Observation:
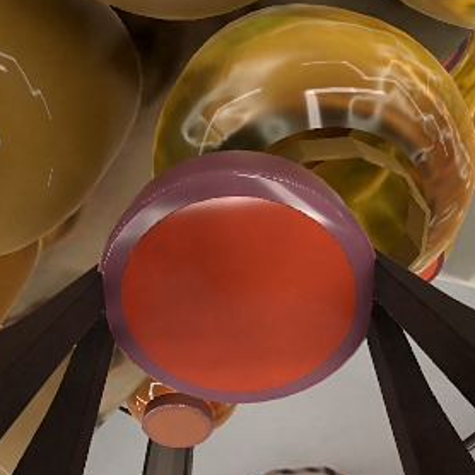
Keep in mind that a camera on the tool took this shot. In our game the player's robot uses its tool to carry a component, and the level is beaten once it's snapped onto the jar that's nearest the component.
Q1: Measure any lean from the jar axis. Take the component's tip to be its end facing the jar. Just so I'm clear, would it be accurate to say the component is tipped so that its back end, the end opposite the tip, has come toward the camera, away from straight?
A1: Yes

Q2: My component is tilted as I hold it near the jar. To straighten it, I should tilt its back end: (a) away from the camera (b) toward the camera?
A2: a

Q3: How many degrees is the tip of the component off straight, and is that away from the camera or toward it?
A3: 7°, away from the camera

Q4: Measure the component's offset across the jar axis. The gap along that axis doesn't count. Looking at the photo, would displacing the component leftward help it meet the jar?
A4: No
